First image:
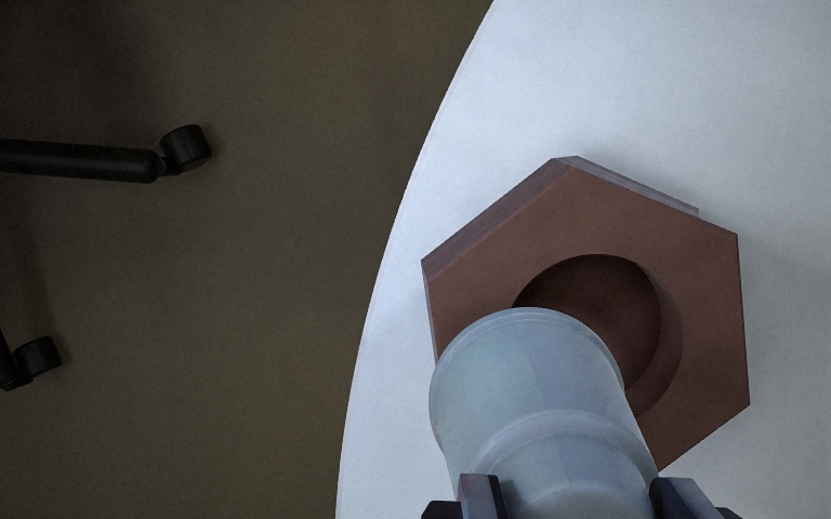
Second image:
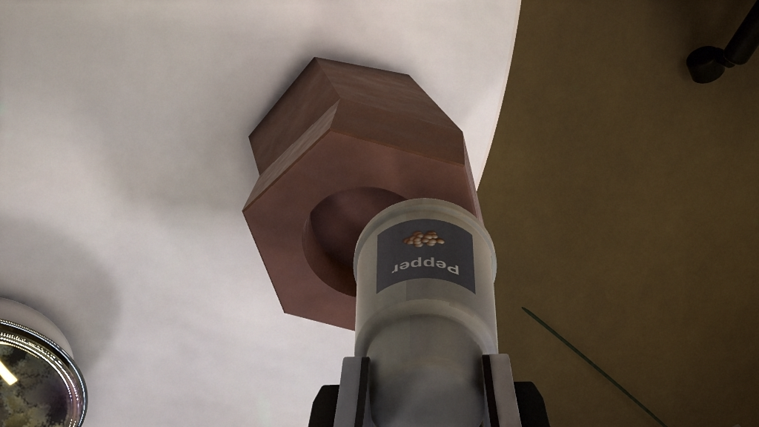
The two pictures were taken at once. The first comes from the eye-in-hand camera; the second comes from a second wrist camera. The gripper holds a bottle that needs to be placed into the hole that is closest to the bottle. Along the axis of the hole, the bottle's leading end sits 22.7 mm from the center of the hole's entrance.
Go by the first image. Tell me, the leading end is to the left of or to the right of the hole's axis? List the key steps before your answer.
Leading end at [524, 398], hole at [592, 344]
Gap along the axis ≈ 22.7 mm
Pushed straight in, it lands at [509, 369]
Its miss has a component of 82.3 px to the left
Scale that way ≈ 3.75 px/mm
Offset = 82.3 / 3.75 = 21.9 mm
Final answer: Left
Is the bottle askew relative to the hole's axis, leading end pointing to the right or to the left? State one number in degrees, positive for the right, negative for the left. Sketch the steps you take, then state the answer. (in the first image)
Leading end at [524, 398]
50 mm back along its center line: [559, 501]
If it were straight, that would be at [569, 486]
The difference has a component of 9.3 px to the left
At about 5.28 px/mm, that's 9.3 / 5.28 = 1.8 mm
Its back end leans asin(1.8 / 50) = 2° that way, so its leading end points to the right
Final answer: 2
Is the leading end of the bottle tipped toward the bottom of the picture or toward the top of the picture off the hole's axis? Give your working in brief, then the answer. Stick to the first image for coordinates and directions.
Leading end at [524, 398]
50 mm back along its center line: [559, 501]
If it were straight, that would be at [569, 486]
The difference has a component of 15.6 px toward the bottom of the picture
At about 5.0 px/mm, that's 15.6 / 5.0 = 3.1 mm
Its back end leans asin(3.1 / 50) = 4° that way, so its leading end points toward the top of the picture
Final answer: Up
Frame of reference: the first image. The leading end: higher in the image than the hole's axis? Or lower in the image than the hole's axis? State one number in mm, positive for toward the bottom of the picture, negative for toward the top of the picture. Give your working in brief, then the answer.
Leading end at [524, 398], hole at [592, 344]
Gap along the axis ≈ 22.7 mm
Pushed straight in, it lands at [509, 369]
Its miss has a component of 24.2 px toward the bottom of the picture
Scale that way ≈ 3.65 px/mm
Offset = 24.2 / 3.65 = 6.6 mm
Final answer: 6.6
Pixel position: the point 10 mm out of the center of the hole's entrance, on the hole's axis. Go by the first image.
[602, 355]
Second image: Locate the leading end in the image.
[424, 261]
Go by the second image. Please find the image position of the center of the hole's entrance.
[367, 245]
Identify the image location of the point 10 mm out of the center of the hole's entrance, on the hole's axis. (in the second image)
[365, 260]
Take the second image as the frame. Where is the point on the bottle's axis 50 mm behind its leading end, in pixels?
[425, 355]
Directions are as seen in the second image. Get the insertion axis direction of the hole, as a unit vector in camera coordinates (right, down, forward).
[0.08, -0.50, 0.86]
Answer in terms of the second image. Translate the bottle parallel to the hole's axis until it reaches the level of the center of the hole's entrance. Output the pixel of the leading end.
[425, 225]
